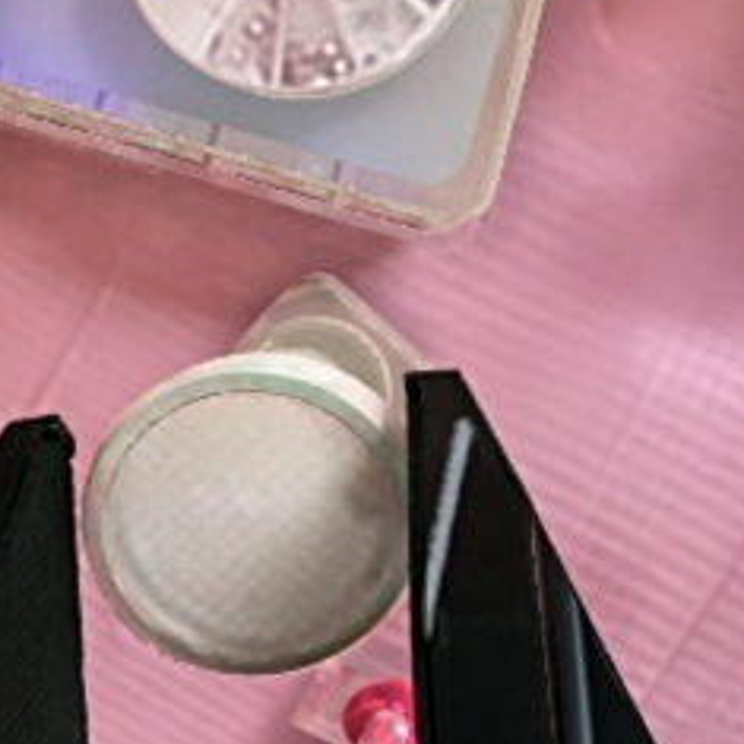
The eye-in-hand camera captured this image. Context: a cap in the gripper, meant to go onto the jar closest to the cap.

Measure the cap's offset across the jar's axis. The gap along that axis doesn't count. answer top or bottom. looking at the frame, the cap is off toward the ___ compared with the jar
top

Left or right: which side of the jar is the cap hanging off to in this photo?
right
